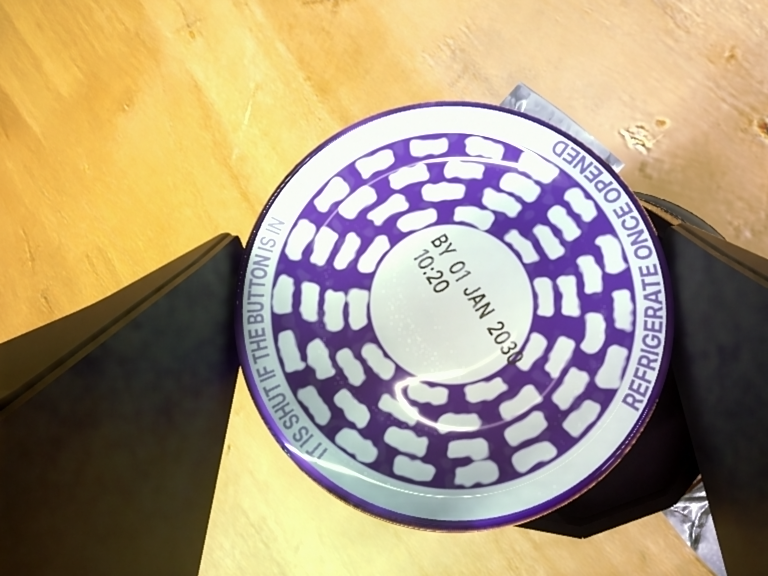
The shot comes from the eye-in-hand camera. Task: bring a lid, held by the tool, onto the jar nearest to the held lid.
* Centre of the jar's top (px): (549, 356)
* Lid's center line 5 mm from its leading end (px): (450, 305)
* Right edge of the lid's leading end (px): (665, 320)
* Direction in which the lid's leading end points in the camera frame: [0.05, 0.22, 0.98]

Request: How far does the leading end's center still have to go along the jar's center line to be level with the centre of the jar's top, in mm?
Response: Hard to tell from nearly end-on: about 10 to 25 mm. A look from the side would help.
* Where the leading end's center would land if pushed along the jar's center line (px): (469, 314)
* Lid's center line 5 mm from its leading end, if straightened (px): (441, 310)
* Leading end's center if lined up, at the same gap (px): (538, 358)

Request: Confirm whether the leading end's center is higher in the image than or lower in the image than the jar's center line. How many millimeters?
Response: 7.3 mm higher

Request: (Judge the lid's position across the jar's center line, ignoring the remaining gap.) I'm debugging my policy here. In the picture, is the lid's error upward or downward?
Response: Upward

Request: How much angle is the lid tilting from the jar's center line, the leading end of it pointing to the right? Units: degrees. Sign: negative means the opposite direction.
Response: -16

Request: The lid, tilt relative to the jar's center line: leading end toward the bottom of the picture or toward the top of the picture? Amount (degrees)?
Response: 9 deg down

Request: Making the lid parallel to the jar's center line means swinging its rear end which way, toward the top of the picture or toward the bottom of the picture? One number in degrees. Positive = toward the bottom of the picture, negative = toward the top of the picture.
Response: 9
